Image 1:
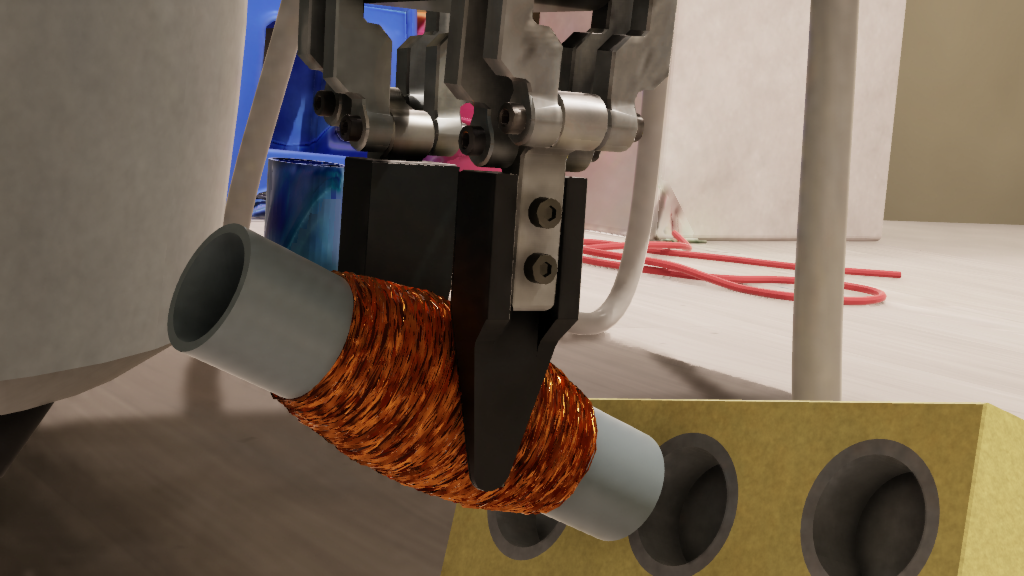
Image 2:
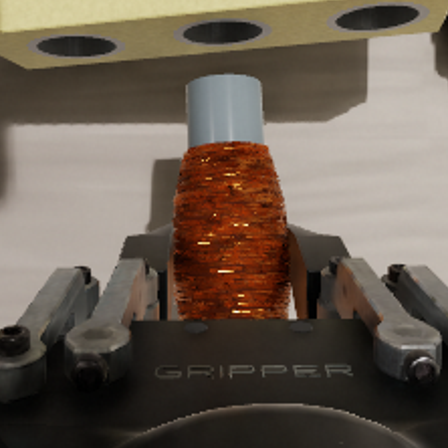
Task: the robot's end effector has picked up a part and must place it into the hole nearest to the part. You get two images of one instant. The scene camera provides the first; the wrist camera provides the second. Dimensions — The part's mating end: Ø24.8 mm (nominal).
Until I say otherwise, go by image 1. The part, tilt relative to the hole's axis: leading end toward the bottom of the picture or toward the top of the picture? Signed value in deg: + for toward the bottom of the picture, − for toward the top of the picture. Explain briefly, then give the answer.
Leading end at (621, 485)
50 mm back along its center line: (449, 403)
If it were straight, that would be at (442, 425)
The difference has a component of 23.2 px toward the top of the picture
At about 5.08 px/mm, that's 23.2 / 5.08 = 4.6 mm
Its back end leans asin(4.6 / 50) = 5° that way, so its leading end points toward the bottom of the picture
Answer: +5
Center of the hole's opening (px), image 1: (680, 505)
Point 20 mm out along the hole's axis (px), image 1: (617, 484)
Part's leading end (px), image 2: (223, 85)
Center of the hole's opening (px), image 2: (222, 33)
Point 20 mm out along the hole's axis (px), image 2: (225, 91)
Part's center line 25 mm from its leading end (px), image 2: (226, 160)
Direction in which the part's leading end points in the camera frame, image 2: [-0.05, -0.94, 0.33]
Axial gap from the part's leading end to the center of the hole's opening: 18.2 mm
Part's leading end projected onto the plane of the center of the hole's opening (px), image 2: (220, 33)
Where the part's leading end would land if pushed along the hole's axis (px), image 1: (678, 505)
